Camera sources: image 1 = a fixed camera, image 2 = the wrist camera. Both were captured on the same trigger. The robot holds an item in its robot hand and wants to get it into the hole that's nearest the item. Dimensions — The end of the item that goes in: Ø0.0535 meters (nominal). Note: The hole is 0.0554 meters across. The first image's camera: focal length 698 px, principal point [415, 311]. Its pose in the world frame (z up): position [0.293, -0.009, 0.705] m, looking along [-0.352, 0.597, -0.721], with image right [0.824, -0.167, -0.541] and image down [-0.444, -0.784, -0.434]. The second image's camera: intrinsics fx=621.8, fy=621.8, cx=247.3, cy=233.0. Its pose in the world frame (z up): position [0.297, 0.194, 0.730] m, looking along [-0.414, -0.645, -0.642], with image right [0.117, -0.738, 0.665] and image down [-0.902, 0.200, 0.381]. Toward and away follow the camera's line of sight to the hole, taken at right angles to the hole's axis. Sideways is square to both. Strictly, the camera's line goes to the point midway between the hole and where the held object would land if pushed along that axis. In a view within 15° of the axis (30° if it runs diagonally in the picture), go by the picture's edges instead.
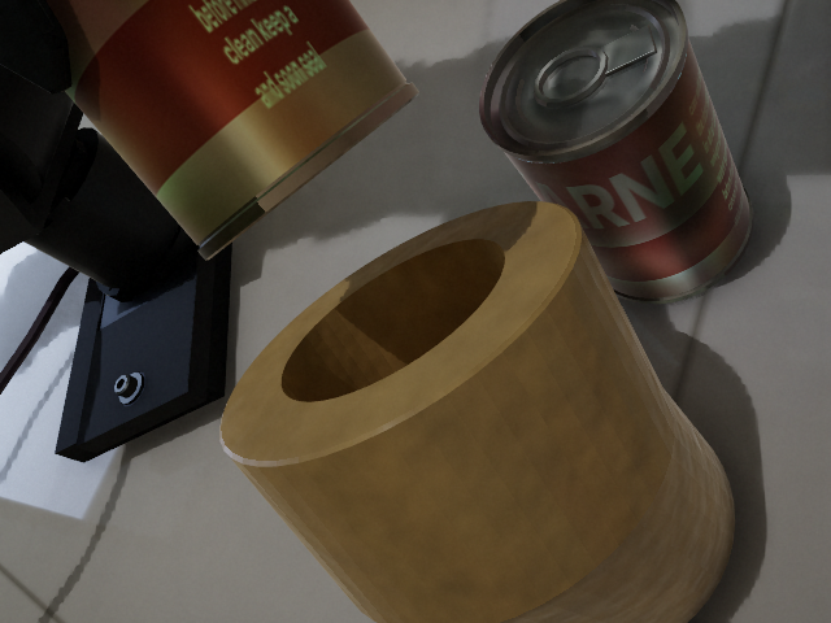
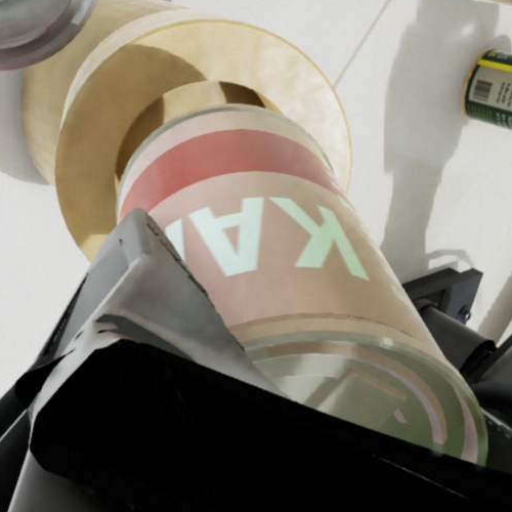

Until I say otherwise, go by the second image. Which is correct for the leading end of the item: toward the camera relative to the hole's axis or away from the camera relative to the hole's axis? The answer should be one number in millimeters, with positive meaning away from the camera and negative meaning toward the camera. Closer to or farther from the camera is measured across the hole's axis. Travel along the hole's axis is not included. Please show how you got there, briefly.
The second image: leading end at [228, 209], hole at [211, 177]
The first image: leading end at [313, 177], hole at [389, 313]
Let g be the gap along the axis, d the offset away from the second image's camera, and s the offset to the right in the second image
s ≈ -0.5 mm
In the second image it looks 8.9 mm out along the axis: 0.34 g + 0.94 d = 8.9
In the first image it looks 31.1 mm out along the axis: 0.94 g - 0.07 d - 0.34 s = 31.1
Solving: g = 32.7 mm, d = -2.4 mm
Final answer: -2.4
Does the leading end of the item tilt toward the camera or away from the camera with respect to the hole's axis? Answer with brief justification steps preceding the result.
Leading end at [228, 209]
50 mm back along its center line: [258, 341]
If it were straight, that would be at [287, 310]
The difference has a component of 14.5 px away from the camera
At about 4.82 px/mm, that's 14.5 / 4.82 = 3.0 mm
Its tail end leans asin(3.0 / 50) = 3° that way, so its leading end points toward the camera
Final answer: toward
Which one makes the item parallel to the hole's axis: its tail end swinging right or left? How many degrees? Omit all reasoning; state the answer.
right, 8°
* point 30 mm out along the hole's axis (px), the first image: [311, 196]
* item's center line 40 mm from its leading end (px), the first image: [177, 4]
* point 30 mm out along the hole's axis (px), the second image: [233, 213]
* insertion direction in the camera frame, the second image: [-0.23, -0.38, 0.90]
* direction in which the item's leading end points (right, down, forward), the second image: [-0.13, -0.49, 0.86]
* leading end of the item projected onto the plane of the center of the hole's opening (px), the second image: [206, 171]
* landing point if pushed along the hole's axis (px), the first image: [397, 306]
